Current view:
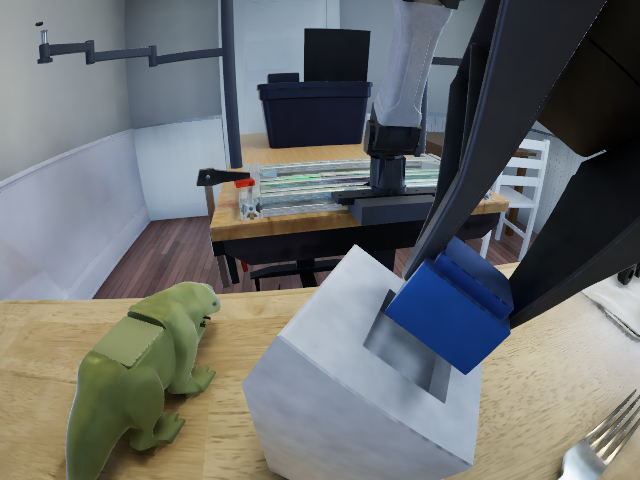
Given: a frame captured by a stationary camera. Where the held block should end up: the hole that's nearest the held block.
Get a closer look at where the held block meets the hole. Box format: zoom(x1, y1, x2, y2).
zoom(330, 210, 550, 430)
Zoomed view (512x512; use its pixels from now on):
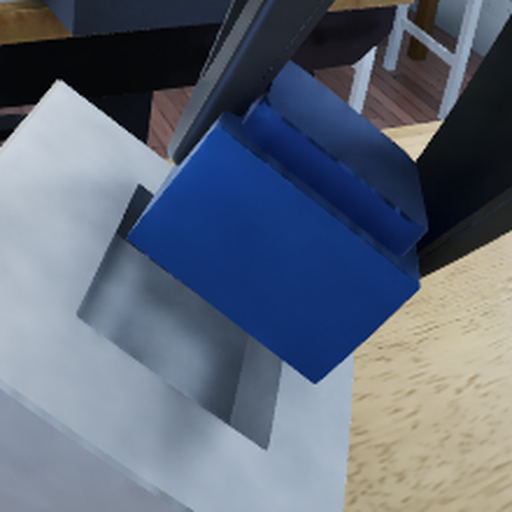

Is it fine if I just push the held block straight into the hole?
No. Tilt the held block's back end 5° down in the image and 4° towards the camera, pivoting on its leading end. Roll it 7° counterclockwise, as seen from its back end. Move the held block 1 mm down in the image and 5 mm towards the camera. Then push it straight in.

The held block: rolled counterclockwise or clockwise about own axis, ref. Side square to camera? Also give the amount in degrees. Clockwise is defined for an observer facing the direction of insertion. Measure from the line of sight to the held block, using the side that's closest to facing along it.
12° counterclockwise

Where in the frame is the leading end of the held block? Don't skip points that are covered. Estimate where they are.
(243, 258)

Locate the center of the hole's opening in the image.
(200, 308)

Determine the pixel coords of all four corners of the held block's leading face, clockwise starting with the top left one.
(181, 153), (330, 270), (315, 386), (124, 239)

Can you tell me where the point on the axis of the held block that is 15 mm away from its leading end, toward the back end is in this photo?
(309, 183)

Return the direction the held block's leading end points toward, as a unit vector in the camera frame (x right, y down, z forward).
[-0.45, 0.77, 0.45]

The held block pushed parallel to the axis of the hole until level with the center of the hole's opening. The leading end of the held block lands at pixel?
(210, 287)

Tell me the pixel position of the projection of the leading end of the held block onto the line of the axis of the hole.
(234, 278)

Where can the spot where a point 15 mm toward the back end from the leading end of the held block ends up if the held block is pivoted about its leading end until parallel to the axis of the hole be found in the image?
(314, 191)
